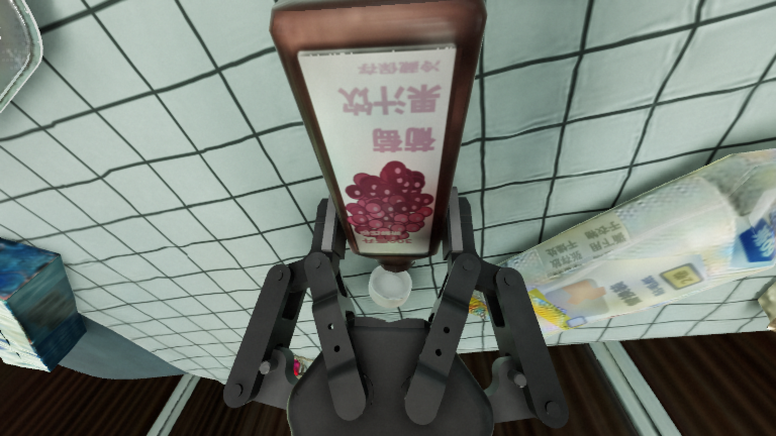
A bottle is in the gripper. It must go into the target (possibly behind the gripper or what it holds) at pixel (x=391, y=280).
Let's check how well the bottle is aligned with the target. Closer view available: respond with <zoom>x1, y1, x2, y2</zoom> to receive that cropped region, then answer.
<zoom>270, 60, 510, 300</zoom>
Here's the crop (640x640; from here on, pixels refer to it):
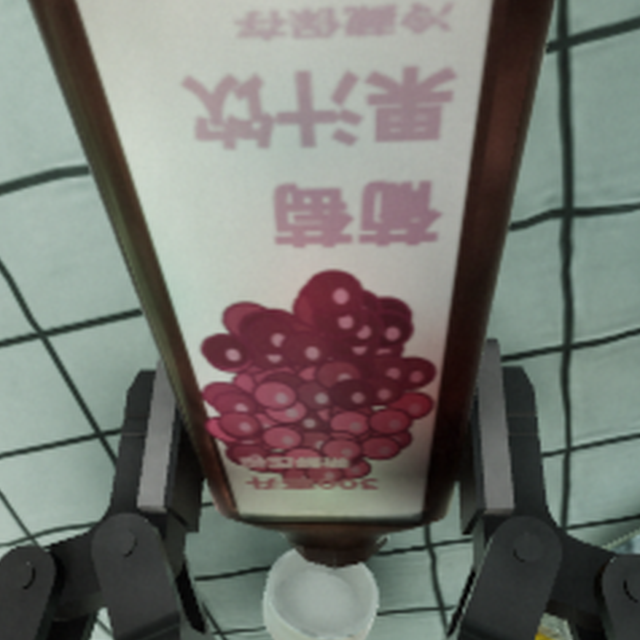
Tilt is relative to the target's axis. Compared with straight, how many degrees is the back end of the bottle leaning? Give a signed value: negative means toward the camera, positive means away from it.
-16°
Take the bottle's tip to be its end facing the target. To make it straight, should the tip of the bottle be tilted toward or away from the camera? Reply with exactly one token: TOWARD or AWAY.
TOWARD
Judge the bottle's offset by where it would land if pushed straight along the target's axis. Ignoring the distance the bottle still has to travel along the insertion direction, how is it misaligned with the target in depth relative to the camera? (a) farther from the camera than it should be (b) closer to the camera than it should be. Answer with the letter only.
b
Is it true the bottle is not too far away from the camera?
Yes
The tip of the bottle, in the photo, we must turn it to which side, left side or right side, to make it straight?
left
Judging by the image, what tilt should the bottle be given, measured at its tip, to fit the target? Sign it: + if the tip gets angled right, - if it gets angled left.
-9°
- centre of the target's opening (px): (323, 588)
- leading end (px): (337, 517)
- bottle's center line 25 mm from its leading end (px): (334, 469)
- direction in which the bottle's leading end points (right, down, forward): [0.06, 0.60, 0.80]
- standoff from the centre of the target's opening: 39.0 mm
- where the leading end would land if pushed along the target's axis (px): (315, 596)
